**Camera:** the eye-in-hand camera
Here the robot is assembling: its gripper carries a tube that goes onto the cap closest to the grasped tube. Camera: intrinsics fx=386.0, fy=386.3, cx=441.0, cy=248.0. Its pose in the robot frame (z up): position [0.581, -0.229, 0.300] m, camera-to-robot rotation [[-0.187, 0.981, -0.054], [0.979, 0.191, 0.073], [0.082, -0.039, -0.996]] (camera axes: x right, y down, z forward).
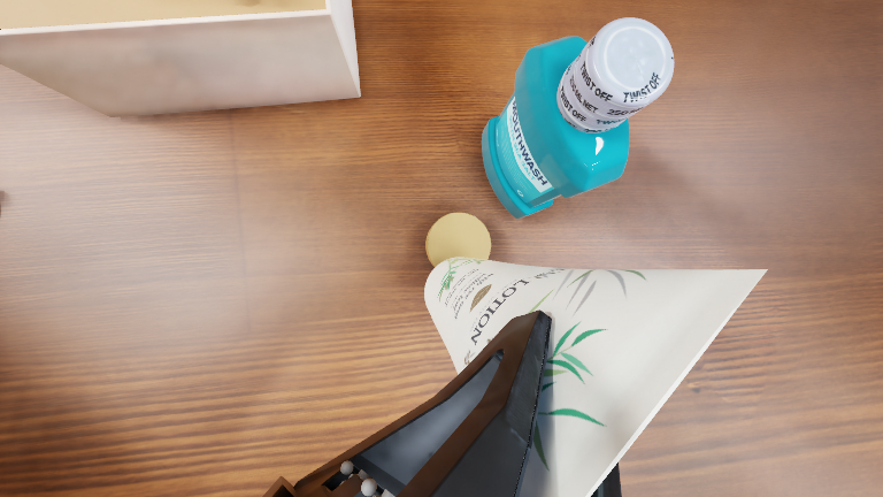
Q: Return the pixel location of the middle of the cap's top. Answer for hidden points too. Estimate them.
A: [459, 244]
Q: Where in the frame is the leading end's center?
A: [459, 292]
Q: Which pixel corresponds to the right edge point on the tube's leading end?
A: [493, 291]
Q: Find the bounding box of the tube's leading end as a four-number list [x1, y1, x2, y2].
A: [424, 256, 493, 327]
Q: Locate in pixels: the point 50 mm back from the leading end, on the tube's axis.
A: [478, 304]
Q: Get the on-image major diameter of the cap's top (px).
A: 66 px
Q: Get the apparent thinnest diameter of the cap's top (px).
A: 64 px
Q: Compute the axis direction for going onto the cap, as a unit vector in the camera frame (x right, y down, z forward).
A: [-0.08, 0.04, 1.00]
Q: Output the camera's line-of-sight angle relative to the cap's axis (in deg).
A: 8 degrees
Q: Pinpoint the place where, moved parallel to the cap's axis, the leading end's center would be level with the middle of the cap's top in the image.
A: [456, 290]
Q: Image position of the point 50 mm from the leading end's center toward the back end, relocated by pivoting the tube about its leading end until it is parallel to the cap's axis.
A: [471, 299]
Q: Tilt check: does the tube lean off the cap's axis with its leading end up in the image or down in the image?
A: up
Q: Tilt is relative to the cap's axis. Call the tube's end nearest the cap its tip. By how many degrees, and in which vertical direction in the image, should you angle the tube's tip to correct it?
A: 4° down
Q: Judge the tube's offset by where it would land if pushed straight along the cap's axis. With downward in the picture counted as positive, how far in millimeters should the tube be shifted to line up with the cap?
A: -33 mm
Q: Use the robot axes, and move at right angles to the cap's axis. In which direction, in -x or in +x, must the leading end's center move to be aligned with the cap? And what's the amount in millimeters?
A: -x, 33 mm
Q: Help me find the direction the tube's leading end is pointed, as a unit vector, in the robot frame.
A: [-0.05, -0.09, -0.99]
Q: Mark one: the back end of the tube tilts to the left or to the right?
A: right
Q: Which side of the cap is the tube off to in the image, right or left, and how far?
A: Left, 2 mm
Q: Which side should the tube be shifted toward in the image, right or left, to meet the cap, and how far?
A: Right, 2 mm
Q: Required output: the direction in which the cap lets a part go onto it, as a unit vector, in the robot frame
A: [0.00, 0.00, -1.00]
